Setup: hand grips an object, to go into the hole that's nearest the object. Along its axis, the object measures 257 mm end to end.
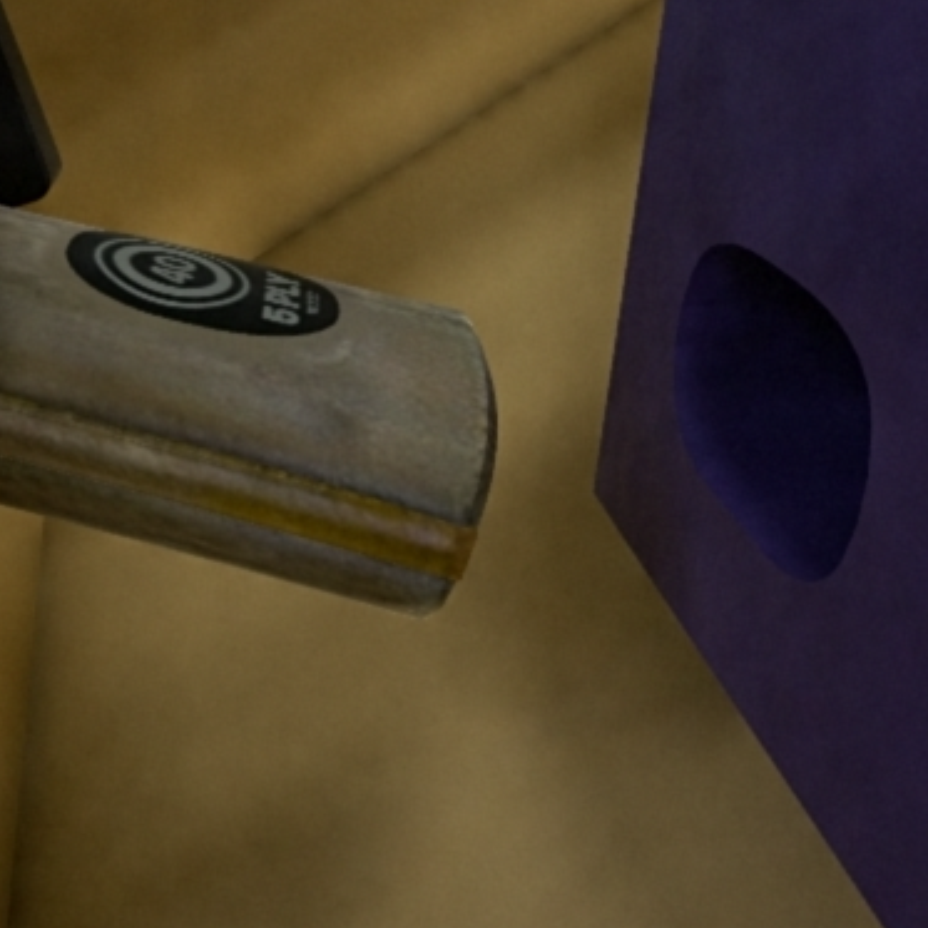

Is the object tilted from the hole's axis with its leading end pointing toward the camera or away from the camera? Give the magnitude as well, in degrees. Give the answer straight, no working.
Toward, 1.6 deg

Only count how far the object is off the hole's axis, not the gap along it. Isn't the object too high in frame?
No

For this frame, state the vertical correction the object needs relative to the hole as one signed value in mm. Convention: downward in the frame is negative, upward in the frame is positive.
+4 mm

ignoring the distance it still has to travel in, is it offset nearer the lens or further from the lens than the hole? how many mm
further from the lens, 2 mm

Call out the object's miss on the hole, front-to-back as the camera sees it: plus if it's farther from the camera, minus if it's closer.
+2 mm

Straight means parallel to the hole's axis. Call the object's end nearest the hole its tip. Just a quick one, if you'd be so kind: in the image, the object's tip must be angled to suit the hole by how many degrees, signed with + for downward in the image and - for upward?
-16.6°
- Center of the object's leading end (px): (454, 457)
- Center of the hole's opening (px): (757, 401)
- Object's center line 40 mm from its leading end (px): (63, 355)
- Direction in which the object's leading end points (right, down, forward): [0.96, 0.27, 0.09]
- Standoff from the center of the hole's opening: 32 mm
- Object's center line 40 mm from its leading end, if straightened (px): (44, 477)
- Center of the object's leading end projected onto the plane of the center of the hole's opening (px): (751, 443)
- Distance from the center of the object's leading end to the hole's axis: 5 mm
